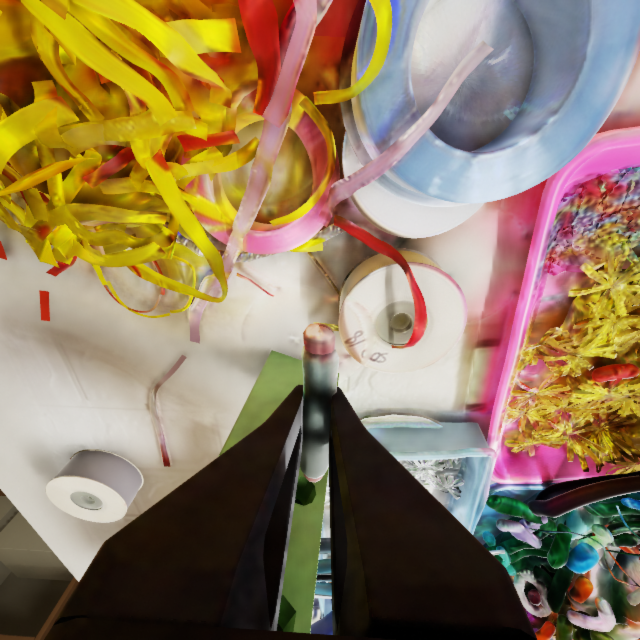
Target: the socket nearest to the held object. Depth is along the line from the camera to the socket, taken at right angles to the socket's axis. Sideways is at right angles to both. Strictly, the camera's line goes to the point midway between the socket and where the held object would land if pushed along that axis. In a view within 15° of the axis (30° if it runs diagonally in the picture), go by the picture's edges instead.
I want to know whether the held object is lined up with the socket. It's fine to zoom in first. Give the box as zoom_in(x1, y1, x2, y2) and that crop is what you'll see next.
zoom_in(240, 390, 380, 530)
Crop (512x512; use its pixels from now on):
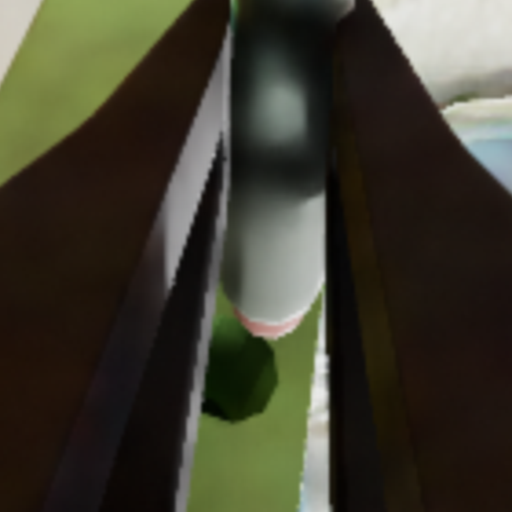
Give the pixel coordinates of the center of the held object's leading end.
(268, 316)
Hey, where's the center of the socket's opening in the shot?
(228, 366)
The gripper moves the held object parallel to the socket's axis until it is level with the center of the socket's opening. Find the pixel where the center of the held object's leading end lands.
(242, 368)
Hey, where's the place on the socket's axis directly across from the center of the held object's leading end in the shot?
(254, 314)
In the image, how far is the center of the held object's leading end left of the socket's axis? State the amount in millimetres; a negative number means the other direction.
-1.5
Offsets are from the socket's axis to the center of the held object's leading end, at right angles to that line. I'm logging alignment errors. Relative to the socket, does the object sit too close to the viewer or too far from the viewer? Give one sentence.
It sits too far from the viewer.
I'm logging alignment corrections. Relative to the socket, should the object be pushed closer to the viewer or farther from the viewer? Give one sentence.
It should be pushed closer to the viewer.
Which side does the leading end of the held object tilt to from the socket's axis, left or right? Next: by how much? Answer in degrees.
Right, 15°
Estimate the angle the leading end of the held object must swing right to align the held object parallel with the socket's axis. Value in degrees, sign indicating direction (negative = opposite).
-15
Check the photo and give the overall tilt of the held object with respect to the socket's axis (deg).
16°
